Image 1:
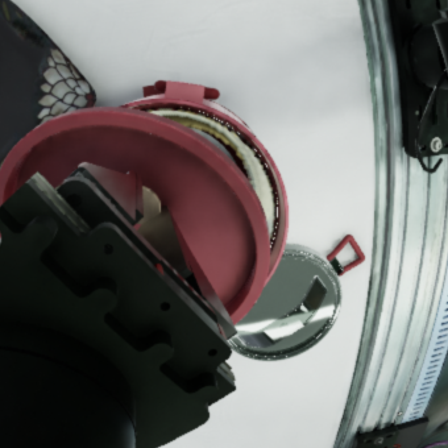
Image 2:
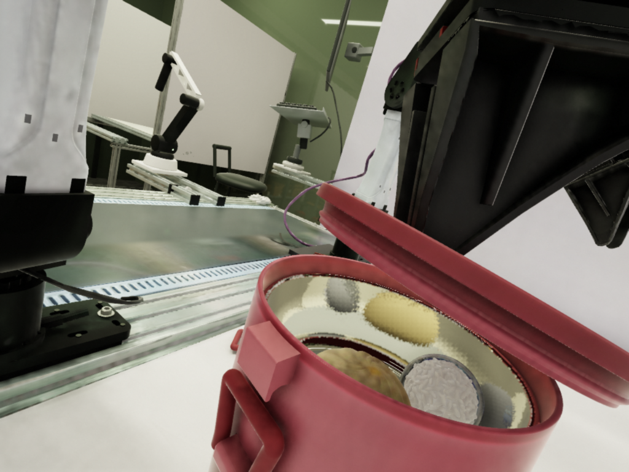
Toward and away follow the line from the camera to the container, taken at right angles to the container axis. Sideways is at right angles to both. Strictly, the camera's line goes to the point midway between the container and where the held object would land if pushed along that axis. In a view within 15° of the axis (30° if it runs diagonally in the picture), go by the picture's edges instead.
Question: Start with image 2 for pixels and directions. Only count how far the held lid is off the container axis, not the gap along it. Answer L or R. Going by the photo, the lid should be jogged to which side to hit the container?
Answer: L

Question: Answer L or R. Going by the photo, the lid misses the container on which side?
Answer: R

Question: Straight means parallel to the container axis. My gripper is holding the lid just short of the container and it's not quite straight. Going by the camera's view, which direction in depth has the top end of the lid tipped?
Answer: Away from the camera

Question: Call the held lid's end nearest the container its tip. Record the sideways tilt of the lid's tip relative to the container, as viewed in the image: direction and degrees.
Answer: Left, 10°

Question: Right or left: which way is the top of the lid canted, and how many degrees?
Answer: Right, 10 degrees

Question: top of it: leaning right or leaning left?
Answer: right

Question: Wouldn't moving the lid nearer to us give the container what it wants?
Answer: No

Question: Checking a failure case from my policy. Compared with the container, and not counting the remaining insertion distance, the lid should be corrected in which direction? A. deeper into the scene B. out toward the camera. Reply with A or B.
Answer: A
